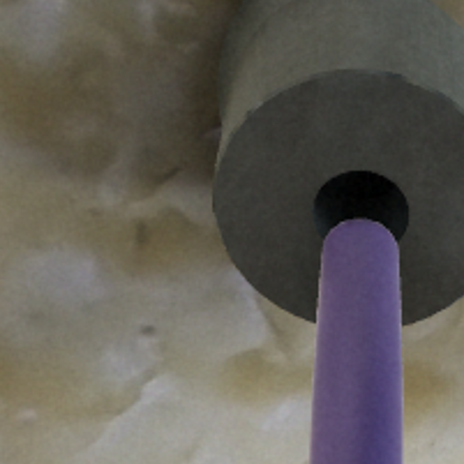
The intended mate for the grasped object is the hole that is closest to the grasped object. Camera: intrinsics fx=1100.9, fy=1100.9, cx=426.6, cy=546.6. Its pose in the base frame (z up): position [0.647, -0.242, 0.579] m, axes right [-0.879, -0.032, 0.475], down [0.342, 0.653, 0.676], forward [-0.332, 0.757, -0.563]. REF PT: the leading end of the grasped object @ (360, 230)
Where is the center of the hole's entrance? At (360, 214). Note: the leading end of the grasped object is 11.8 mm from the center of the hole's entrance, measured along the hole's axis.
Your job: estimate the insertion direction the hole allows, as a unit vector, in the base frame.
[-0.45, 0.00, -0.89]
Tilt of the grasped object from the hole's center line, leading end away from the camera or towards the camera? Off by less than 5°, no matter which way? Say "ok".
towards
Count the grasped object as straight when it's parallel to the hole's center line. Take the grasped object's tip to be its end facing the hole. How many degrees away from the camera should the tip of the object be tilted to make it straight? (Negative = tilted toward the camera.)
16°
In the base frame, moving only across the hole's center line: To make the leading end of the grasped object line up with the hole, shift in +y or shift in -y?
+y
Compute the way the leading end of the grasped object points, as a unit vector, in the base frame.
[-0.44, -0.27, -0.85]
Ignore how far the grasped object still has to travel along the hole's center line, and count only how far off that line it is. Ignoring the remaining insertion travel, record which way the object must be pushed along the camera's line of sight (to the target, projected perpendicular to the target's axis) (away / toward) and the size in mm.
Away, 4.5 mm
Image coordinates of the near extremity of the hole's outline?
(362, 170)
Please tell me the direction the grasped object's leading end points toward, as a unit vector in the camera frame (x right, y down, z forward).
[-0.01, -0.91, 0.42]
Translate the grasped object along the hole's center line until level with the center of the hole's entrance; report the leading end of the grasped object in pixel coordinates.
(361, 192)
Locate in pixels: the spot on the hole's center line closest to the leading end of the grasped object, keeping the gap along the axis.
(359, 252)
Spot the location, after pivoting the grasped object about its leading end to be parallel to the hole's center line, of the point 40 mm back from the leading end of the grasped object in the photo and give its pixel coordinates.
(356, 385)
